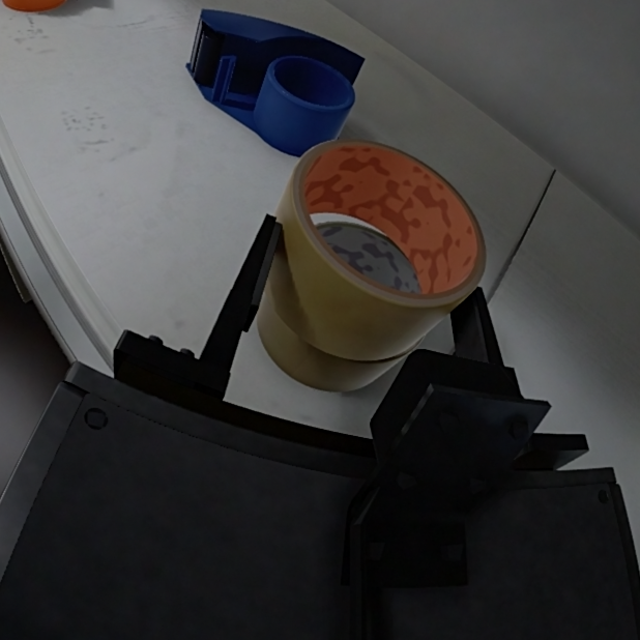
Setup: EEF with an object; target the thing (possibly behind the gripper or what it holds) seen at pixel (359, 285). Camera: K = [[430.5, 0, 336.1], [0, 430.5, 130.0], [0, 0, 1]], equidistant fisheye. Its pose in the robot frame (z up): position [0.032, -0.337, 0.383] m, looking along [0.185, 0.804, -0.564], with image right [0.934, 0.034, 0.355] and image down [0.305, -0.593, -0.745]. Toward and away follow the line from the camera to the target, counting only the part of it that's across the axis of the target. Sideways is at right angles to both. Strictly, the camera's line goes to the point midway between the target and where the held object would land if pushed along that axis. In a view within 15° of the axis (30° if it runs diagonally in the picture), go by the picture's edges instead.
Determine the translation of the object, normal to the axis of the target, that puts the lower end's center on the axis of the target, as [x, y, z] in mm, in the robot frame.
[11.2, 5.9, 0.0]
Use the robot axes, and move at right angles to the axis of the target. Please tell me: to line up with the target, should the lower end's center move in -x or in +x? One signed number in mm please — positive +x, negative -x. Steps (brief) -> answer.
Move right ≈ 6.8 mm, along [0.87, -0.50, 0.00]
Move away from the camera ≈ 10.7 mm, along [0.50, 0.87, 0.00]
x: 6.8 × 0.87 + 10.7 × 0.5 = 11.3 mm
So: 11.3
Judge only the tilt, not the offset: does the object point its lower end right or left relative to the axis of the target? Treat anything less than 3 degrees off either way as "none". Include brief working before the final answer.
Lower end at [349, 275]
30 mm back along its center line: [377, 237]
If it were straight, that would be at [376, 238]
The difference has a component of 0.1 px right
At about 2.39 px/mm, that's 0.1 / 2.39 = 0.0 mm
Its back end leans asin(0.0 / 30) = 0° that way
So: none
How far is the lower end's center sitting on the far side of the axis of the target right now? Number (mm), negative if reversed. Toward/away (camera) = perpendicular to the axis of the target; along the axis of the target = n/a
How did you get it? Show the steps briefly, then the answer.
Lower end at [349, 275], target at [359, 285]
Gap along the axis ≈ 14.5 mm
Pushed straight on, it lands at [338, 290]
Its miss has a component of 16.7 px towards the camera
Scale that way ≈ 1.57 px/mm
Offset = 16.7 / 1.57 = 10.6 mm
So: -10.6
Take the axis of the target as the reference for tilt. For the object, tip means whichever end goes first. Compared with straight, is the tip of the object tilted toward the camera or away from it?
The tip is tilted 2° toward the camera.
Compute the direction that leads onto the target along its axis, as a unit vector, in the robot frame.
[0.00, 0.00, -1.00]
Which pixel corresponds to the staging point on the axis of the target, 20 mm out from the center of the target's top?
[376, 264]
